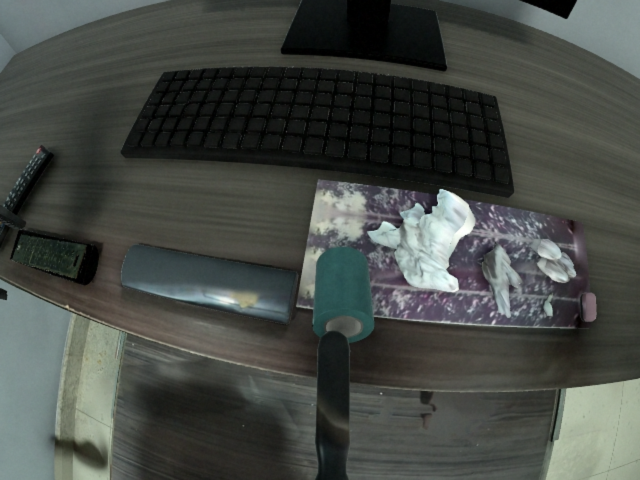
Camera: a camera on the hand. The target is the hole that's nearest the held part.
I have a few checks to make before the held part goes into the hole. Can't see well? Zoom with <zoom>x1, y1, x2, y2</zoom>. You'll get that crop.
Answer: <zoom>240, 300, 390, 450</zoom>
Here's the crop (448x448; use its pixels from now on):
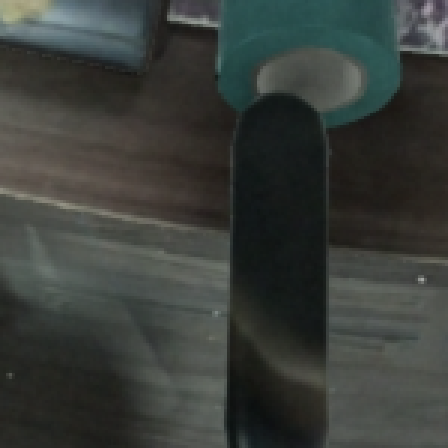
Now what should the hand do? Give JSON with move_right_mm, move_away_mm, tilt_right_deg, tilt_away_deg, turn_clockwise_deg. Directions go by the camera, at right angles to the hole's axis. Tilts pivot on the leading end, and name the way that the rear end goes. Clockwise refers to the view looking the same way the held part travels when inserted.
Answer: {"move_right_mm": 5.6, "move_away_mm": 0.5, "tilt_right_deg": 0, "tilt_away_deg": -15, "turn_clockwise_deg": 0}
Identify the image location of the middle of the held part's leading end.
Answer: [280, 94]
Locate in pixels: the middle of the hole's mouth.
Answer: [309, 82]
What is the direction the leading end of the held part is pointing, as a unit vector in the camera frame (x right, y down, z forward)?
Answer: [0.02, -0.82, 0.58]
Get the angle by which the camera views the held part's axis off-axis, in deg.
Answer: 71
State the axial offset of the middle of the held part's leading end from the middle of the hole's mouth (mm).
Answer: 3.2
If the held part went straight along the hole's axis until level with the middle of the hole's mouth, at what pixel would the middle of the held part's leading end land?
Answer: [280, 81]
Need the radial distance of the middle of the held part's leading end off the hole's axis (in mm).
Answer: 5.7
